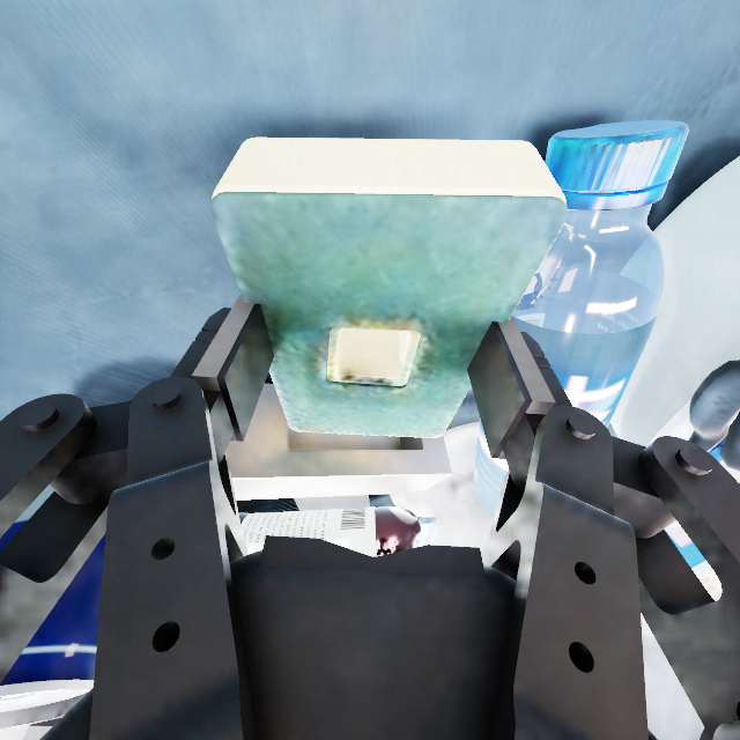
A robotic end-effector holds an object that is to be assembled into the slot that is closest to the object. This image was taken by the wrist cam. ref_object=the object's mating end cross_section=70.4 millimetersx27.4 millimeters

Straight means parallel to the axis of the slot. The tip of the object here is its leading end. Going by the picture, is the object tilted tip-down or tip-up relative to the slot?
tip-down

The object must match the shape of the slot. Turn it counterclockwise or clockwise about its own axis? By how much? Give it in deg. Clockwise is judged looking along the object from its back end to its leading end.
9° counterclockwise

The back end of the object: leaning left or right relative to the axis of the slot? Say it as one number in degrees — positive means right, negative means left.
-16

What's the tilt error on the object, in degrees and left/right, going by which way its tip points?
16° right

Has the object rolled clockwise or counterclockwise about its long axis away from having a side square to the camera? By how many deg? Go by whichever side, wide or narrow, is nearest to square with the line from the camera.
2° counterclockwise
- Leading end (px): (366, 409)
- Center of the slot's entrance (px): (357, 423)
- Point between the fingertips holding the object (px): (374, 330)
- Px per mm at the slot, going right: 1.9
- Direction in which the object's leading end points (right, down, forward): [-0.05, 0.58, 0.81]
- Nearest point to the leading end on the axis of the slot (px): (366, 410)
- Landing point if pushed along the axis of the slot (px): (357, 422)
